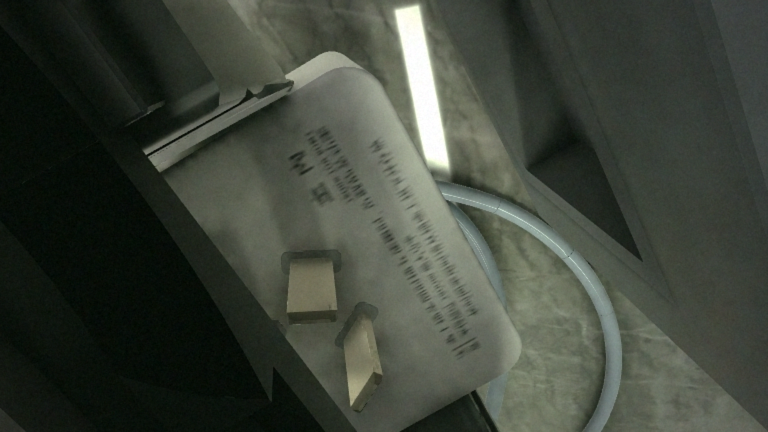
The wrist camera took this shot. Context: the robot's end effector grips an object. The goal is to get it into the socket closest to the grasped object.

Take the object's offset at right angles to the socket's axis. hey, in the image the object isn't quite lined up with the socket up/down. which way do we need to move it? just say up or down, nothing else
up
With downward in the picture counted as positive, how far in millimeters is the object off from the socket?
+4 mm
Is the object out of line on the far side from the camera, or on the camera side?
On the camera side, 7 mm.
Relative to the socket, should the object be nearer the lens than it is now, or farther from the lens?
Farther
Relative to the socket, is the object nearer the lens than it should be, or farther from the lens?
Nearer
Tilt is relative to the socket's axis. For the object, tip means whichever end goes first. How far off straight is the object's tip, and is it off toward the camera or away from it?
2°, away from the camera
